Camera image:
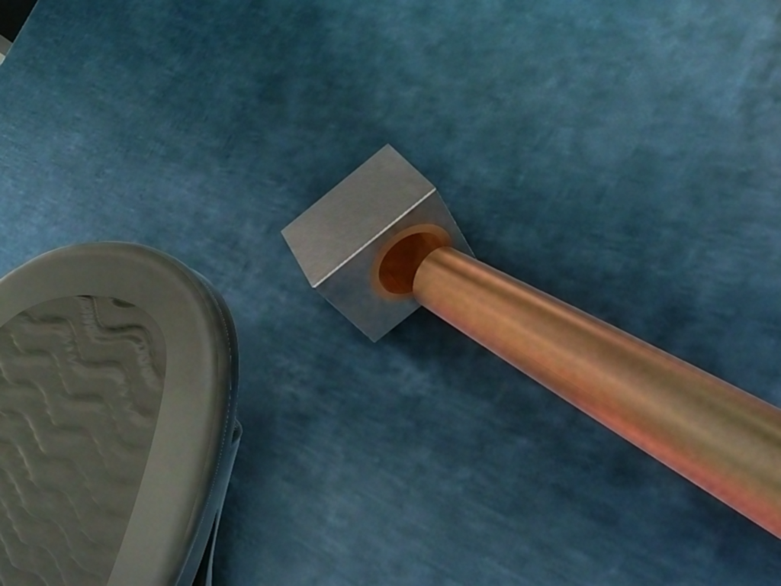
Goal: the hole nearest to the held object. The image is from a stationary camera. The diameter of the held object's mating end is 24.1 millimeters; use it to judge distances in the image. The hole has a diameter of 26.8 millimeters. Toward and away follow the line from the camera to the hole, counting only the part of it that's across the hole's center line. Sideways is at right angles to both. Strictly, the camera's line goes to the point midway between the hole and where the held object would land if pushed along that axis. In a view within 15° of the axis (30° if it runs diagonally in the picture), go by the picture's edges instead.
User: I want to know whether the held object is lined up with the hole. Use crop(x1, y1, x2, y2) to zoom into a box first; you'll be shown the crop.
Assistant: crop(320, 160, 680, 520)
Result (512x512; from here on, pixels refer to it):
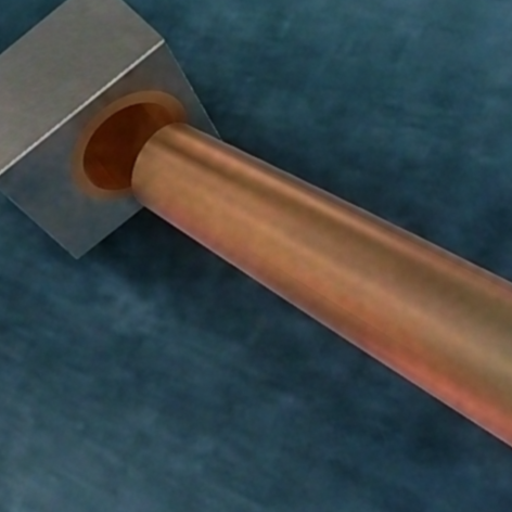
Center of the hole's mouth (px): (130, 148)
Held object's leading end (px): (163, 164)
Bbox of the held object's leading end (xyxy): [130, 121, 195, 205]
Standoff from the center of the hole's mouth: 5.0 mm
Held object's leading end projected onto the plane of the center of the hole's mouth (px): (154, 152)
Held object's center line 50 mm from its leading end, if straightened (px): (284, 304)
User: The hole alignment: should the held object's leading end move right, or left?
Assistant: Left
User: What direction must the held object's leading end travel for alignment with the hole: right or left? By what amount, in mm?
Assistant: Left, 3.7 mm
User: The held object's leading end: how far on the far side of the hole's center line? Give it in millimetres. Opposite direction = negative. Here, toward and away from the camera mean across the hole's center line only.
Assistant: 7.2
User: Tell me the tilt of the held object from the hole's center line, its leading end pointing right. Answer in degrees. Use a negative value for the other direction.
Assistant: -16
